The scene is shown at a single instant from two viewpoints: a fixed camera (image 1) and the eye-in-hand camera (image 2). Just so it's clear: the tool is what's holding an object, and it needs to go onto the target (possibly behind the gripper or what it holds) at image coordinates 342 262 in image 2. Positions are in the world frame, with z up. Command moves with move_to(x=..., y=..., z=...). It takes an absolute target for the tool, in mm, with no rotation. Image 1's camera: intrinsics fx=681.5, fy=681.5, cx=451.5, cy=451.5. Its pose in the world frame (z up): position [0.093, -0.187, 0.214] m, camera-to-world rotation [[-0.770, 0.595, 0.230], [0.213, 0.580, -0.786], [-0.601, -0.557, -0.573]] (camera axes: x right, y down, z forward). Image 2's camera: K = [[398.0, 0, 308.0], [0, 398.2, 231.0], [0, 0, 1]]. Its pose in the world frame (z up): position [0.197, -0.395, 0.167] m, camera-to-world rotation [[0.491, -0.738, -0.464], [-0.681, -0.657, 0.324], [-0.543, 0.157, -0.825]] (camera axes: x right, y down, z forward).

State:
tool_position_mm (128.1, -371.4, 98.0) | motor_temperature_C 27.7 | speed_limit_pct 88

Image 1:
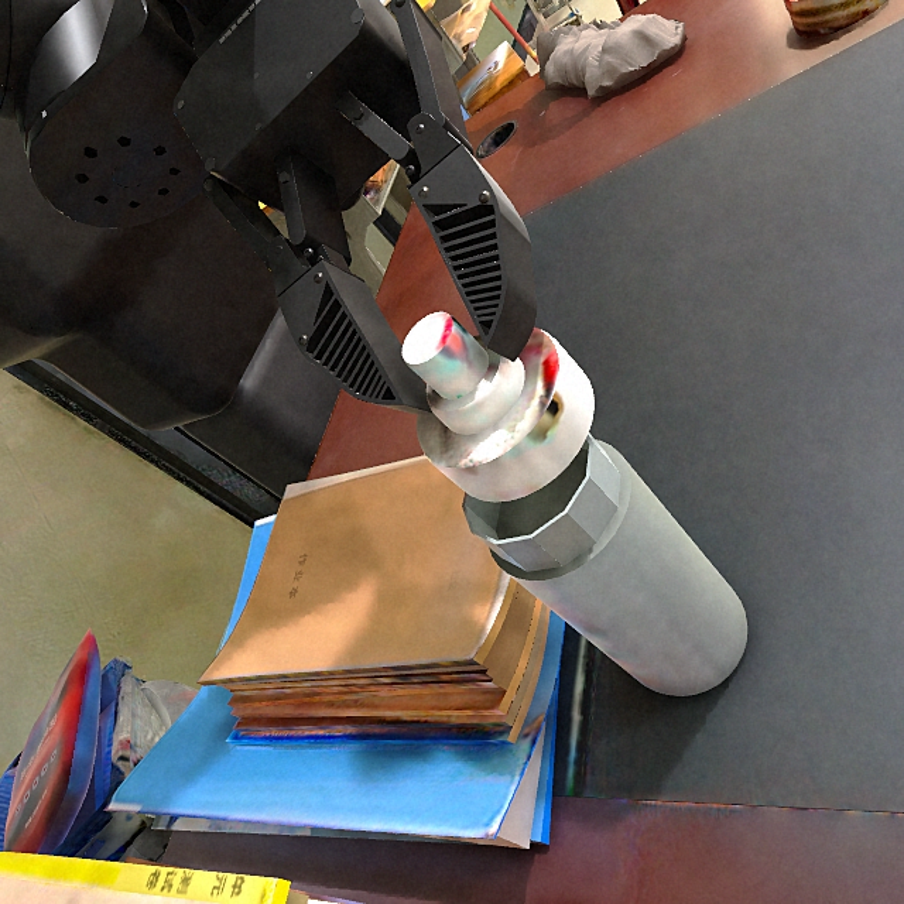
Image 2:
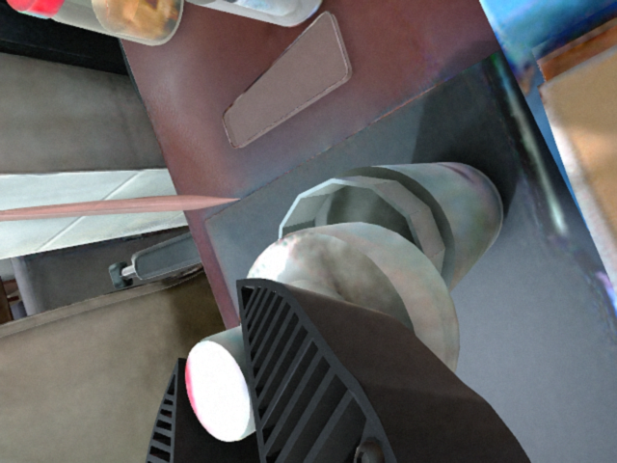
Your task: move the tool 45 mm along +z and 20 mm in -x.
move_to(x=108.1, y=-371.4, z=143.0)
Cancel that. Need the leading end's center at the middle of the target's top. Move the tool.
move_to(x=135.5, y=-354.7, z=91.2)
